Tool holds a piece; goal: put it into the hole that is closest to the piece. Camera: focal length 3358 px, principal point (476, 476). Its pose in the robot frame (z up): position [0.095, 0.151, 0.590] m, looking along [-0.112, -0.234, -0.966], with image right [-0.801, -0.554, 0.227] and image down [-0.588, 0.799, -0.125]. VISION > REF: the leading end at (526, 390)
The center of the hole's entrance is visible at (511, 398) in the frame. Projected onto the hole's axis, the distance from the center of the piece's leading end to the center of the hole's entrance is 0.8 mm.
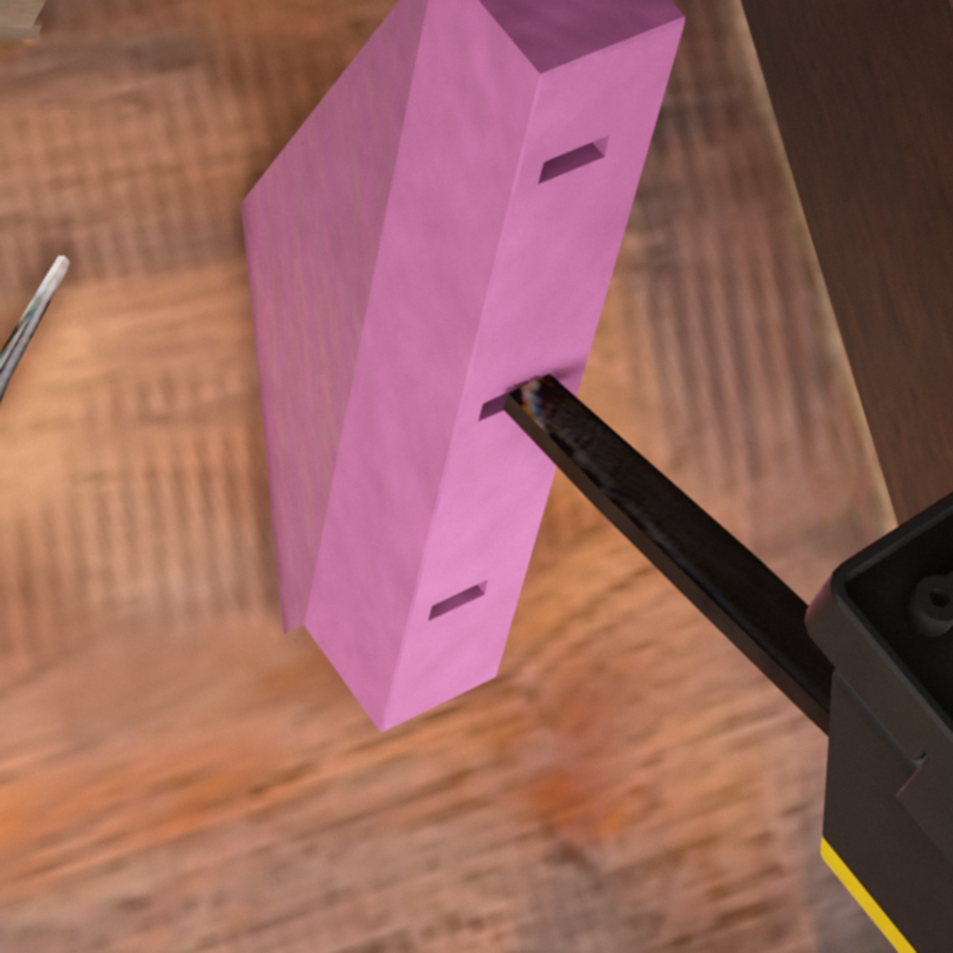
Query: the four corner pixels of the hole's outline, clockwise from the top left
(482, 403), (544, 375), (539, 394), (477, 422)
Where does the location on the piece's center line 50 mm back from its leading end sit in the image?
(750, 608)
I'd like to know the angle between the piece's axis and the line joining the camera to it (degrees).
67°
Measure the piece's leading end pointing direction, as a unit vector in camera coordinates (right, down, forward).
[-0.66, -0.65, 0.38]
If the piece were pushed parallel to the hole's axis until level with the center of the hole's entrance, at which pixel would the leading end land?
(523, 387)
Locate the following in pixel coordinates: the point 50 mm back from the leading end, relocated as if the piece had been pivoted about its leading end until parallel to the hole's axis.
(715, 633)
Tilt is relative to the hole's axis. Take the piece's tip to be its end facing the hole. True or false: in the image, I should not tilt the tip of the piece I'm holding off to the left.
True
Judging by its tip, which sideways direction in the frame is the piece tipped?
Left
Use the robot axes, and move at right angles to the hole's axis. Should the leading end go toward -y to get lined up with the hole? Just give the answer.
no
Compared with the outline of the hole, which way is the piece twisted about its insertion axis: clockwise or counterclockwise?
It's twisted clockwise.
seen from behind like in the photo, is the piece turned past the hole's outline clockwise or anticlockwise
clockwise
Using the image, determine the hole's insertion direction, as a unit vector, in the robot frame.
[0.82, -0.37, -0.44]
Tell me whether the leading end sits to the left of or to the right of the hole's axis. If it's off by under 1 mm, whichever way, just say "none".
right
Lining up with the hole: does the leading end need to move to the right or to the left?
left
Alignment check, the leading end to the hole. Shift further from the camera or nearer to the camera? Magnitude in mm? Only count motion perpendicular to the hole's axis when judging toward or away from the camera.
further, 0.7 mm
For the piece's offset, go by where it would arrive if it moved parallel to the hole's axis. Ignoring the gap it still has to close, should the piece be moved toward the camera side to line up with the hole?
No
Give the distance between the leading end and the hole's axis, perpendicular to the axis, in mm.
2.6 mm
